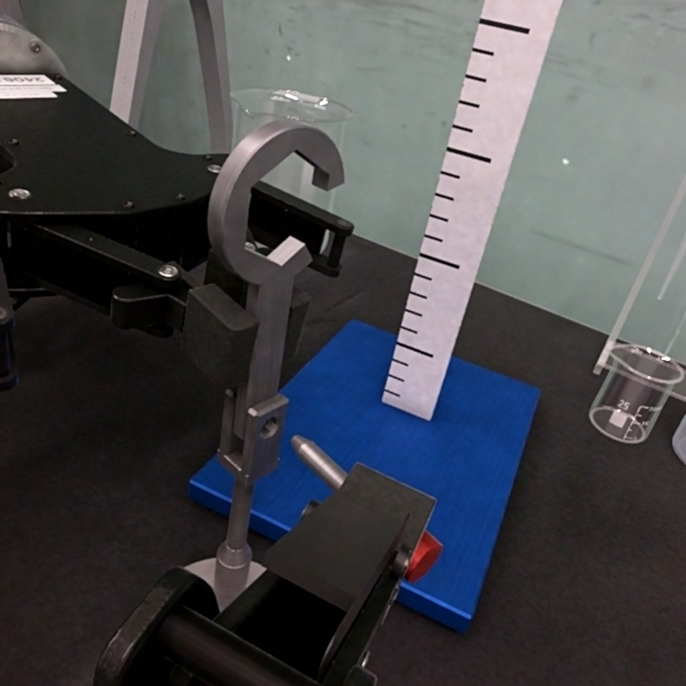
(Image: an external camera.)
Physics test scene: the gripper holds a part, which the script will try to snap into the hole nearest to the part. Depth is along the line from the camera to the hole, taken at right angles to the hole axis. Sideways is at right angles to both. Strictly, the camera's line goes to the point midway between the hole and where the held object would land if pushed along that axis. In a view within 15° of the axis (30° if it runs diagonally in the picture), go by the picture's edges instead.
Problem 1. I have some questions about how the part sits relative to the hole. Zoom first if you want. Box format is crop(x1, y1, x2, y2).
crop(210, 360, 360, 510)
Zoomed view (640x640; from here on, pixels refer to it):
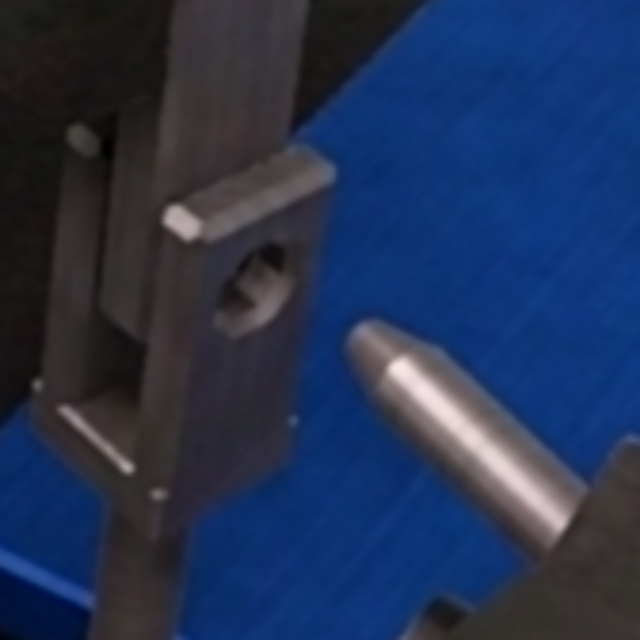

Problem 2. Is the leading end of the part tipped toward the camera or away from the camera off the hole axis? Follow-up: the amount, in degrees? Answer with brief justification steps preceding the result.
Leading end at (360, 336)
10 mm back along its center line: (472, 443)
If it were straight, that would be at (482, 437)
The difference has a component of 3.3 px toward the camera
At about 7.62 px/mm, that's 3.3 / 7.62 = 0.4 mm
Its rear end leans asin(0.4 / 10) = 2° that way, so its leading end points away from the camera
=> Away, 2°

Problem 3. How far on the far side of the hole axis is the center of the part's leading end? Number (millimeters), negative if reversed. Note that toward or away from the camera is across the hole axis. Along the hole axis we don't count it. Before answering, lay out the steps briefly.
Leading end at (360, 336), hole at (259, 285)
Gap along the axis ≈ 11.2 mm
Pushed straight in, it lands at (232, 230)
Its miss has a component of 55.4 px toward the camera
Scale that way ≈ 8.54 px/mm
Offset = 55.4 / 8.54 = 6.5 mm
=> -6.5

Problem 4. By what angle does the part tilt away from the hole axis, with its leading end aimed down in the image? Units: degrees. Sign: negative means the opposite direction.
-3
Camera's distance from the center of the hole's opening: 16.6 cm
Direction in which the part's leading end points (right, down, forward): [-0.67, -0.51, 0.54]
